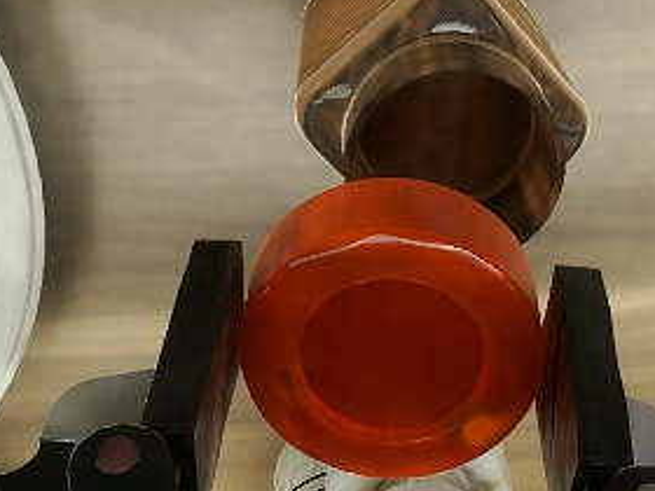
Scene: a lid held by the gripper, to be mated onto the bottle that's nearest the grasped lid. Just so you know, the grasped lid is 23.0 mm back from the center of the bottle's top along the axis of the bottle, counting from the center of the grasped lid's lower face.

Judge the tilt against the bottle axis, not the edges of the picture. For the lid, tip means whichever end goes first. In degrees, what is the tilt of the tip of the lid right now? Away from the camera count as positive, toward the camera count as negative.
-3°

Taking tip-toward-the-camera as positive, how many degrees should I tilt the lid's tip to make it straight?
-3 degrees

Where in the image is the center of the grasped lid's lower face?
(393, 306)

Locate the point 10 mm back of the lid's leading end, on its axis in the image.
(392, 343)

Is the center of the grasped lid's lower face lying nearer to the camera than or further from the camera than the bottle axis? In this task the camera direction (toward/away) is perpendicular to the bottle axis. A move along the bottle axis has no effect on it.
further

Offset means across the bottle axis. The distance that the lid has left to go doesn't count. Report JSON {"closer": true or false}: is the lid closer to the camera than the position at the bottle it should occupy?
{"closer": false}

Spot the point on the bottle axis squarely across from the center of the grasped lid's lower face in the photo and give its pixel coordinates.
(469, 228)

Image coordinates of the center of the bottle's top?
(455, 169)

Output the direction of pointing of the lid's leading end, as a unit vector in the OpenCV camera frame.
[0.01, -0.48, 0.87]

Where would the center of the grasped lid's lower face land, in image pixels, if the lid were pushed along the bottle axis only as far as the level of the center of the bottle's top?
(387, 240)

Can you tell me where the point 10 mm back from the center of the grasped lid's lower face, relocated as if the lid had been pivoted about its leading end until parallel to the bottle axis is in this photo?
(396, 339)

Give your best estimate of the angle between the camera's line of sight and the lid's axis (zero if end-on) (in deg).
33 degrees

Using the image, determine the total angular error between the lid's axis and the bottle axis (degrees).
5 degrees

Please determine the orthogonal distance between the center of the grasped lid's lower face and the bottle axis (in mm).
17 mm
